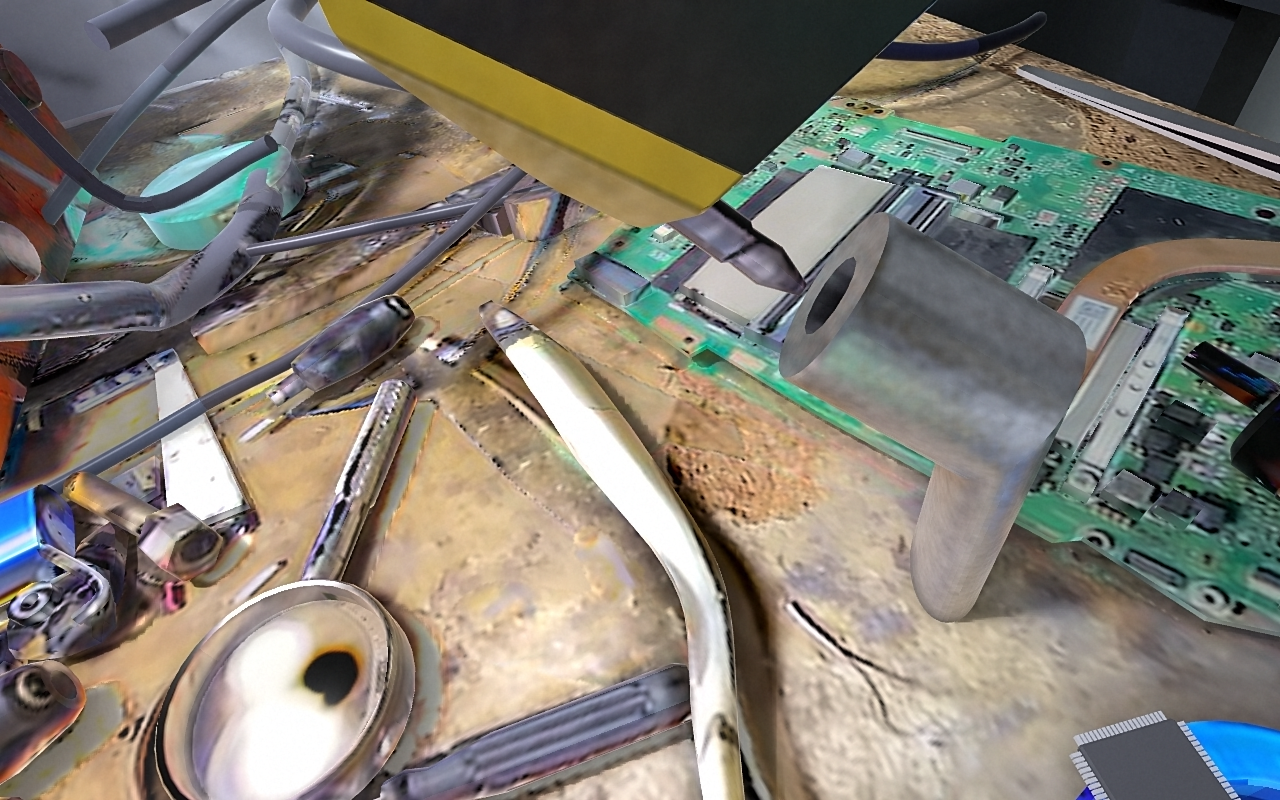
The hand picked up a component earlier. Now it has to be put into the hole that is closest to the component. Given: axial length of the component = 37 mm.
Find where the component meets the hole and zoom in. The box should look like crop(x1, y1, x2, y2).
crop(640, 170, 920, 450)
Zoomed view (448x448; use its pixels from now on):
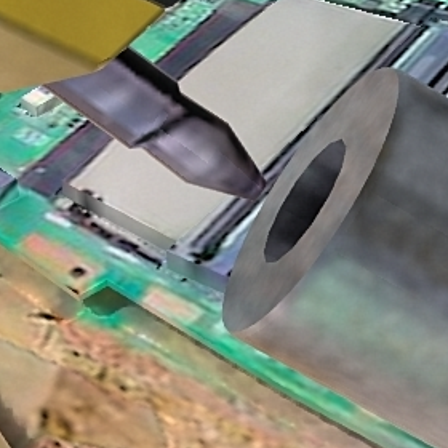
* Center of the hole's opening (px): [303, 201]
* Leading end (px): [259, 191]
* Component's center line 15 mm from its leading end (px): [114, 86]
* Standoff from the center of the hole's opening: 4.0 mm
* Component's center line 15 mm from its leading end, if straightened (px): [104, 102]
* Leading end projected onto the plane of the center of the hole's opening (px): [300, 214]
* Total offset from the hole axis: 1.6 mm
